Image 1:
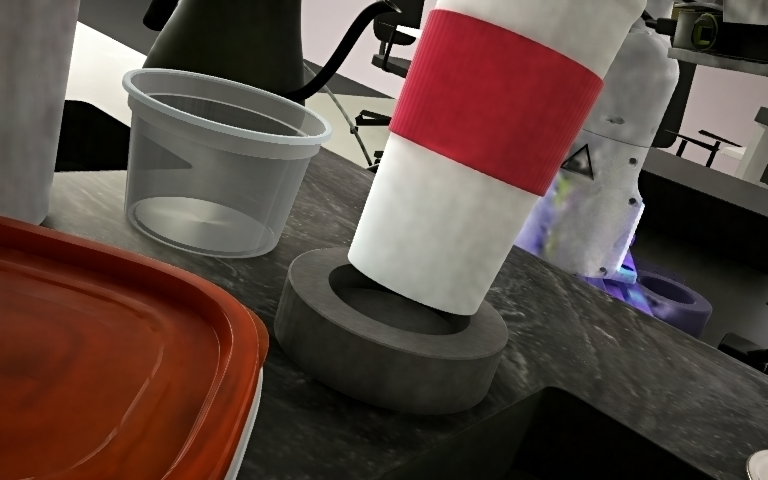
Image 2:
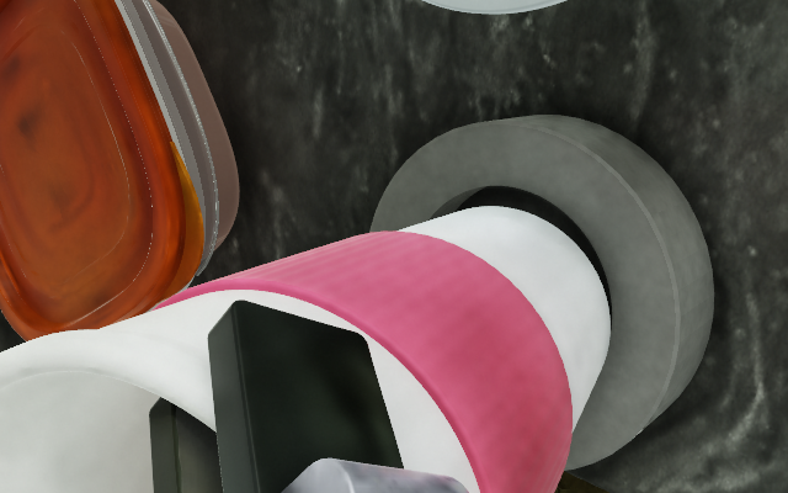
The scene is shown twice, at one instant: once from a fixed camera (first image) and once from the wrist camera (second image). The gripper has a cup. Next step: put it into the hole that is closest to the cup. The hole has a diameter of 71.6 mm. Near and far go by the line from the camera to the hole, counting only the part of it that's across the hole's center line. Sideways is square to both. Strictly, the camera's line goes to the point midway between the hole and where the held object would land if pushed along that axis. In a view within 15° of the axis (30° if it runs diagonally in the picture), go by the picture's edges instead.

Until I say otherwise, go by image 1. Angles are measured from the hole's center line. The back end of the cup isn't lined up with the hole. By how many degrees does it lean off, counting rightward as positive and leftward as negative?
+5°
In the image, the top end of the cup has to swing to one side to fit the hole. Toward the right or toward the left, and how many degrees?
Toward the left, 5°
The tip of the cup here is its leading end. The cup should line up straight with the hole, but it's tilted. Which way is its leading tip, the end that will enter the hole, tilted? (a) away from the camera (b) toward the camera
b
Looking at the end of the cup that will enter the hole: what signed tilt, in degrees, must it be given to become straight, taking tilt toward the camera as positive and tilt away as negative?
-10°
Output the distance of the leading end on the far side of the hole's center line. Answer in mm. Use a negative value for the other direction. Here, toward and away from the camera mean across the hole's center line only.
+1.9
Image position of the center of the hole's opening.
(399,296)
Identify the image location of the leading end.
(411,283)
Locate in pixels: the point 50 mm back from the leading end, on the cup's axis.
(453,189)
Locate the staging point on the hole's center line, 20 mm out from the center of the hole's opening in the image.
(412,259)
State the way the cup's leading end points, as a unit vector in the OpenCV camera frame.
[-0.39, 0.91, 0.16]
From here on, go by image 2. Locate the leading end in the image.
(498,315)
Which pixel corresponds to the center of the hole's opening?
(502,301)
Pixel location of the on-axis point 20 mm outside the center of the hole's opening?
(467,316)
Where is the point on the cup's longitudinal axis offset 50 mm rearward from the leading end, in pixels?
(431,374)
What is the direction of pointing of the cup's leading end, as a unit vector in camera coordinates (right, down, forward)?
[0.44, -0.22, 0.87]
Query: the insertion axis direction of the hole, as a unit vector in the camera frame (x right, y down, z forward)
[0.61, -0.18, 0.77]
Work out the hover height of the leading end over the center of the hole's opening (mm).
7.5 mm
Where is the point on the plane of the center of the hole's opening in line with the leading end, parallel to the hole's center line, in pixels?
(511,310)
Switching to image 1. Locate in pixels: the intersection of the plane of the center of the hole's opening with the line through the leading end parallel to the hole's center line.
(406,297)
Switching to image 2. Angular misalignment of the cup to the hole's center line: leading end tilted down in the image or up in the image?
Up
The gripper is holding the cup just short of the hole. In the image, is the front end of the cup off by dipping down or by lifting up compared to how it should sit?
up
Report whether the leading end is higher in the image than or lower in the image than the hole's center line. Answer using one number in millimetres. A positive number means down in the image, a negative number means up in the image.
+3.5
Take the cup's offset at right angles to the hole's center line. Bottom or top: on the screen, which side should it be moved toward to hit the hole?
top
